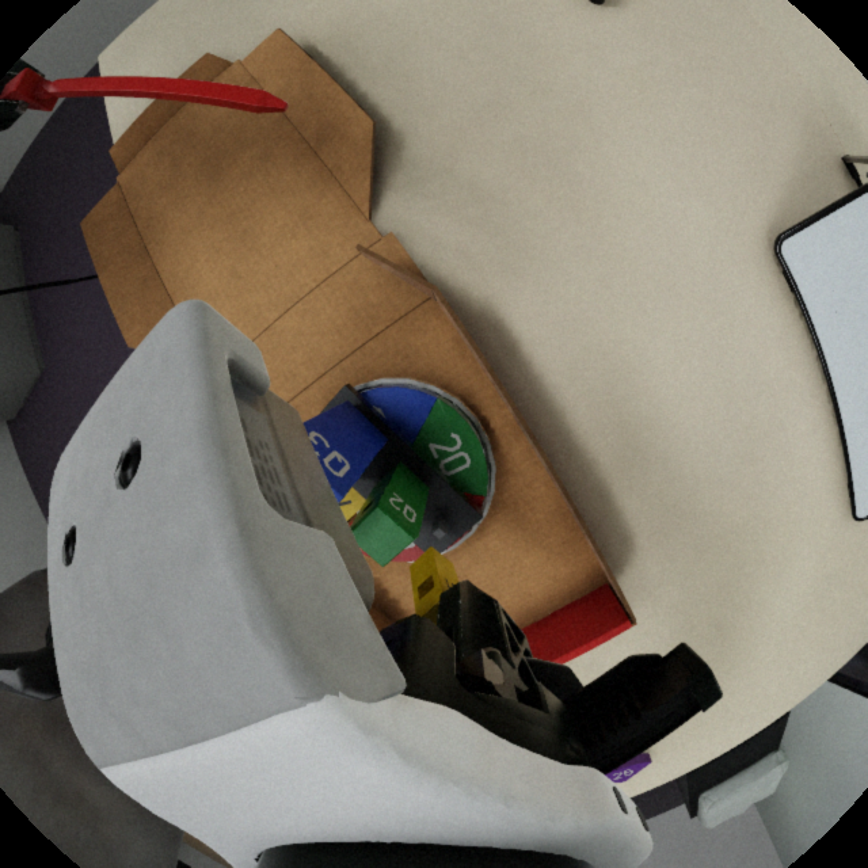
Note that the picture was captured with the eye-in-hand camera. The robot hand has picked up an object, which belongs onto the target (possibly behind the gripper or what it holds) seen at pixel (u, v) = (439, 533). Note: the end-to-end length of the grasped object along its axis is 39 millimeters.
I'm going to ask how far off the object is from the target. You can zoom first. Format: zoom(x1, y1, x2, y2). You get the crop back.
zoom(360, 490, 510, 640)
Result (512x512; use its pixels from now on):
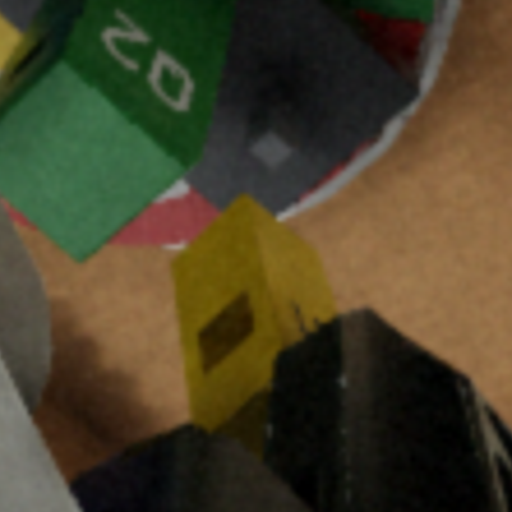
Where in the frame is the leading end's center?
(244, 257)
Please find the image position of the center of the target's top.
(271, 150)
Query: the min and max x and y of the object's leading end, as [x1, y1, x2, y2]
[169, 190, 319, 320]
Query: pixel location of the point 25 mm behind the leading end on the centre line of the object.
(269, 361)
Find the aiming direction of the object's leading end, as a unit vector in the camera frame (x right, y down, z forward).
[-0.12, -0.17, 0.98]
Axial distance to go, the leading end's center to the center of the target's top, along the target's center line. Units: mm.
35.7 mm
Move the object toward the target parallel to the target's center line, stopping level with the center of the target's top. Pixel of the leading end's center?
(262, 135)
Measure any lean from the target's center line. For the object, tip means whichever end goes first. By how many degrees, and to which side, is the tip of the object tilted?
10.2° to the left
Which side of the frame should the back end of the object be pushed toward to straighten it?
Left
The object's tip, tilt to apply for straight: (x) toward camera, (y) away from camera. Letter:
x
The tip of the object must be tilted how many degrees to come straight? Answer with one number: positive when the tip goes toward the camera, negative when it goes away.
+4.4°
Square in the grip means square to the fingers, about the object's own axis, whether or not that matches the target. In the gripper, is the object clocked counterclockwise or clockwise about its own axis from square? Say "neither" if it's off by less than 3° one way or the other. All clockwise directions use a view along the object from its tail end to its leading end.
counterclockwise
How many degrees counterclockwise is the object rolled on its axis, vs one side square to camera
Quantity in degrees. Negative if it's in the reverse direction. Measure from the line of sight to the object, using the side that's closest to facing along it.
34.6
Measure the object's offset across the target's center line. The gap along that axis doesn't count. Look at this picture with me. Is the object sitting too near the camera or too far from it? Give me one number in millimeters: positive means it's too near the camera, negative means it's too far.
+2.3 mm
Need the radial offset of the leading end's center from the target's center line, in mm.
2.9 mm
